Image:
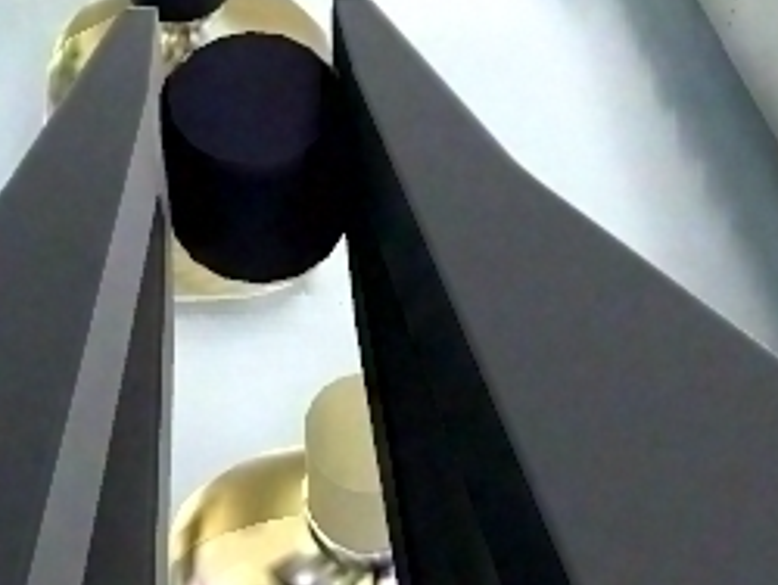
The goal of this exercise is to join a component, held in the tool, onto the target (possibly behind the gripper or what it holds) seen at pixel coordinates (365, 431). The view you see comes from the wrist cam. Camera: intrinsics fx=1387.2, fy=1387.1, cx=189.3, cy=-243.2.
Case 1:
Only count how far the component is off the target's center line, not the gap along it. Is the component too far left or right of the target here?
left
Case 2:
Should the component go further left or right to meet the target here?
right
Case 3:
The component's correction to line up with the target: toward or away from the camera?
Toward
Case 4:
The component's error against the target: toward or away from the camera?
Away
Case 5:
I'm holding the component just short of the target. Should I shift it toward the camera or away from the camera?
I should shift it toward the camera.
